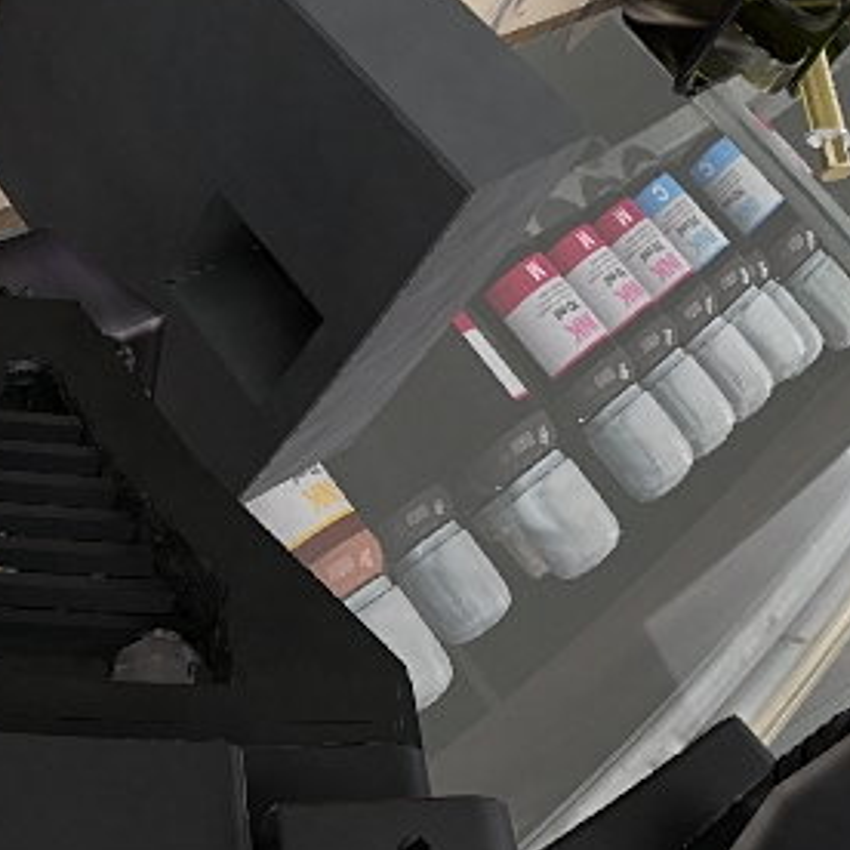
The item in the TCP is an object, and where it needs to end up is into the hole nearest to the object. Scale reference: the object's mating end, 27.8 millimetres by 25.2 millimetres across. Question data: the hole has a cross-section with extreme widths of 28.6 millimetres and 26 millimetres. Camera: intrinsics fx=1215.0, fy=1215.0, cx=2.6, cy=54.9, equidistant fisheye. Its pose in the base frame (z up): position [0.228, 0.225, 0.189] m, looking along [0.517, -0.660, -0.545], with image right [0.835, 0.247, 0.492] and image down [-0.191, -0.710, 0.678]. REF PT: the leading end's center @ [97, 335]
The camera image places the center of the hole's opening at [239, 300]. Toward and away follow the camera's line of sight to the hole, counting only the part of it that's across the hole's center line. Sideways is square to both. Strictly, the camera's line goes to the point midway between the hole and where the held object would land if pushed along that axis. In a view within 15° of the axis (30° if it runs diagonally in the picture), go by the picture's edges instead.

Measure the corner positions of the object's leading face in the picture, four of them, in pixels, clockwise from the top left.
[46, 223], [168, 313], [149, 448], [37, 353]
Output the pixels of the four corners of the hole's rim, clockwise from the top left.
[216, 187], [324, 319], [259, 409], [164, 284]
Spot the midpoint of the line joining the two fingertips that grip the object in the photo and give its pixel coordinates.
[17, 370]
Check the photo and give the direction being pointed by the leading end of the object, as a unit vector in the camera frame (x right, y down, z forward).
[0.82, -0.19, 0.54]
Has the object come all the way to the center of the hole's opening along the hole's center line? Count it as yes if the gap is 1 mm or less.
no
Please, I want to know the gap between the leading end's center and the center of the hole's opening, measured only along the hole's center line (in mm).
29.7
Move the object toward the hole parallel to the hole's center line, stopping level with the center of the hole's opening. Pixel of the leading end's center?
[243, 276]
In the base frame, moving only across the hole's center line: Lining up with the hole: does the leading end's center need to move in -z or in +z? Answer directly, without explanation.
+z
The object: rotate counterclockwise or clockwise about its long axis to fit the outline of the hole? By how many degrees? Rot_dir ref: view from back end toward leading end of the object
20.9° clockwise
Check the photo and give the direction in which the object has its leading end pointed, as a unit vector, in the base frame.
[1.00, -0.02, -0.02]
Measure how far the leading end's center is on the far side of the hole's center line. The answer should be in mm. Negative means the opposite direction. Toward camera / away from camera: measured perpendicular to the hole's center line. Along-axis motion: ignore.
-3.3
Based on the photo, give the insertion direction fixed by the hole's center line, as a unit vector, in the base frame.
[1.00, 0.00, 0.00]
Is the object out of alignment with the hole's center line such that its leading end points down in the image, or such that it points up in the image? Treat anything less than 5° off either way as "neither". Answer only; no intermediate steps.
neither
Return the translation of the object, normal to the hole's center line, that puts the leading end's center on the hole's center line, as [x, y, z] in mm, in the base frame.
[0.0, -4.4, 1.9]
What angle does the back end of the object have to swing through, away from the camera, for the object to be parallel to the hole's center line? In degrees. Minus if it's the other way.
1.4
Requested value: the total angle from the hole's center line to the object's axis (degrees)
1.6
